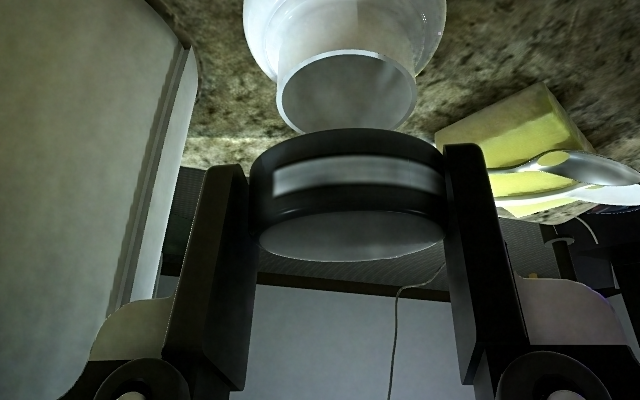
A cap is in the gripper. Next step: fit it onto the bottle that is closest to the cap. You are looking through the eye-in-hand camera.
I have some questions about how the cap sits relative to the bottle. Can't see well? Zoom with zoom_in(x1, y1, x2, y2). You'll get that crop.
zoom_in(220, 0, 500, 280)
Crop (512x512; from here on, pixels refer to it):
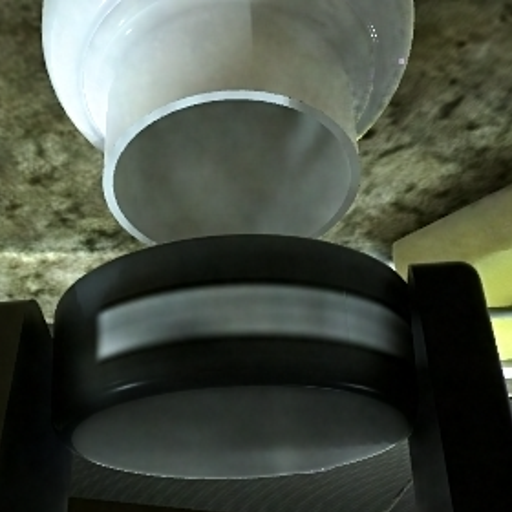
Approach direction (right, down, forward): [0.00, -0.88, 0.47]
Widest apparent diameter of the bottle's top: 257 px
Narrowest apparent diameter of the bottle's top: 173 px
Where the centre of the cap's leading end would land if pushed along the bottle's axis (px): [227, 197]
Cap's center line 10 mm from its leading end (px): [235, 403]

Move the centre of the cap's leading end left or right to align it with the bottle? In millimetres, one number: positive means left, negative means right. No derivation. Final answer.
-0.5
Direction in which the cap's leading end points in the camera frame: [-0.02, -0.93, 0.36]

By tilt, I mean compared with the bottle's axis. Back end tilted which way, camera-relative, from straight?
Away from the camera.

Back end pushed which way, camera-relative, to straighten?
Toward the camera.
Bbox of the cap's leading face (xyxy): [54, 230, 410, 380]

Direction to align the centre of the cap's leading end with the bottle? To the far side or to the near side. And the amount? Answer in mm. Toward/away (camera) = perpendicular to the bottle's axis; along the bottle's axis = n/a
1.6 mm to the near side
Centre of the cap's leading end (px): [231, 320]
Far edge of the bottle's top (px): [233, 263]
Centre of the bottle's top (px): [231, 188]
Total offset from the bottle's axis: 1.6 mm
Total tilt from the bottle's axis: 7°
